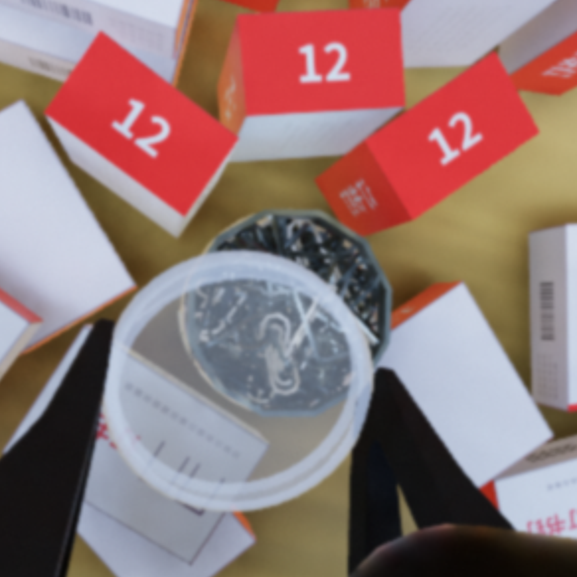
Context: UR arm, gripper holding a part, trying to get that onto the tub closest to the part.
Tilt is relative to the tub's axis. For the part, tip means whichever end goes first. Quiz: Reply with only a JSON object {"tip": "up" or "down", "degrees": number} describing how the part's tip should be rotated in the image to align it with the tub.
{"tip": "down", "degrees": 16}
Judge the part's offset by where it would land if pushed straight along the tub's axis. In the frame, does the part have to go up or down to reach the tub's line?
It has to go up in the frame.
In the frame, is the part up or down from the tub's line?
It's down from the line in the frame.
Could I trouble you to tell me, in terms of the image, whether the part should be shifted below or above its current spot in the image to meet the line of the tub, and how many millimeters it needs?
Above, 13.7 mm
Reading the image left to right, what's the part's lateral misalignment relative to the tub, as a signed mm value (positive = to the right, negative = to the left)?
-14.7 mm
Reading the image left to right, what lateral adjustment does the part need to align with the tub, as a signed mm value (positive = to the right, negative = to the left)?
+14.7 mm
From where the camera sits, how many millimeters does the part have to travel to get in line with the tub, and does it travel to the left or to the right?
14.7 mm, to the right
